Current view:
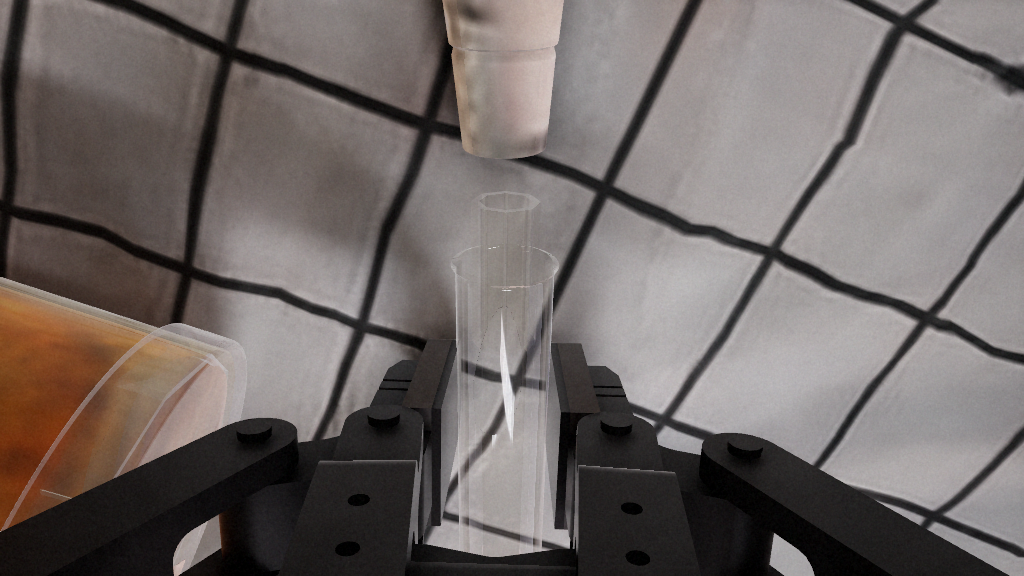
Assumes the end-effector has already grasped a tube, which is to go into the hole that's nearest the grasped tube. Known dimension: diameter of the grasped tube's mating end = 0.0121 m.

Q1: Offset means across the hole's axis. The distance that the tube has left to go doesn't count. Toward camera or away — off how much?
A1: 2 mm away from the camera.
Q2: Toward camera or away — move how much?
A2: 2 mm toward the camera.
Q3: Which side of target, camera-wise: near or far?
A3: Far.
